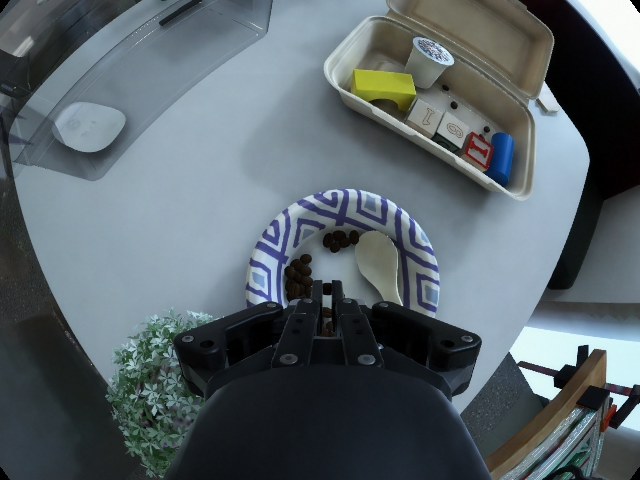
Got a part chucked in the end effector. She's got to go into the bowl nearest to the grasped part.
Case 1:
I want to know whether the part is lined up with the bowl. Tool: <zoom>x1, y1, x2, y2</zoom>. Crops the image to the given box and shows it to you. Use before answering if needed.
<zoom>140, 110, 500, 470</zoom>
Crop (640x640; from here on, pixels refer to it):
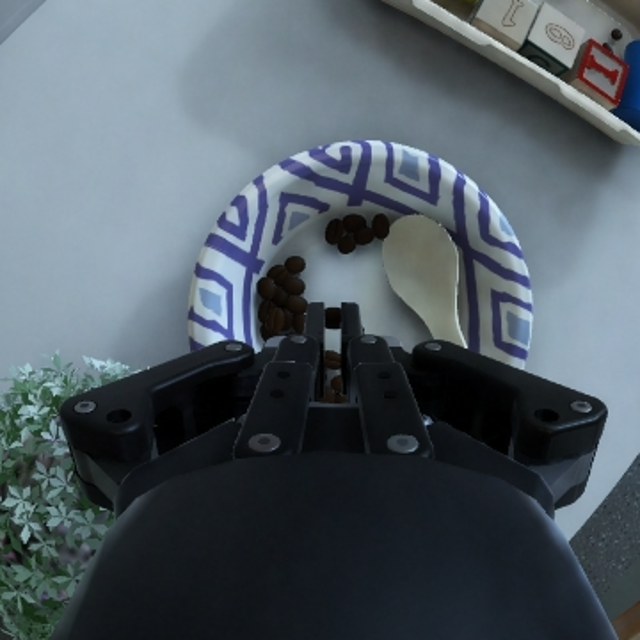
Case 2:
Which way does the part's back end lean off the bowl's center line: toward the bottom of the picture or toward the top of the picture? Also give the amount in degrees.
Hard to tell from this view: probably between 11.0 degrees up and 23.0 degrees down. A closer look or another angle would help.
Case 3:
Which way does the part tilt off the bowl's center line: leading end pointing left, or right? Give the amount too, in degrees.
Unclear from this view: somewhere between 22.0 degrees left and 13.0 degrees right. I'd look again from closer, or from another side.
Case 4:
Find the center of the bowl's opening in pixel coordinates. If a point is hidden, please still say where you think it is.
(374, 317)
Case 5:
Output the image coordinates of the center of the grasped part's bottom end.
(333, 316)
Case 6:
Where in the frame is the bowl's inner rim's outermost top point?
(371, 158)
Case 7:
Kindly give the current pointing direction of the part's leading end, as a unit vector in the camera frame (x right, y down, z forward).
[-0.05, -0.14, 0.99]
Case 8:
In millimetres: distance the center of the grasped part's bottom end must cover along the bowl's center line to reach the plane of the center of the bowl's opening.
Can't tell exactly when looking along the axis: probably 2 to 23 mm. A side view would help.
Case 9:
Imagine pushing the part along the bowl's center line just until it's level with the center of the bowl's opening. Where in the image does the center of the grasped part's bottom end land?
(331, 316)
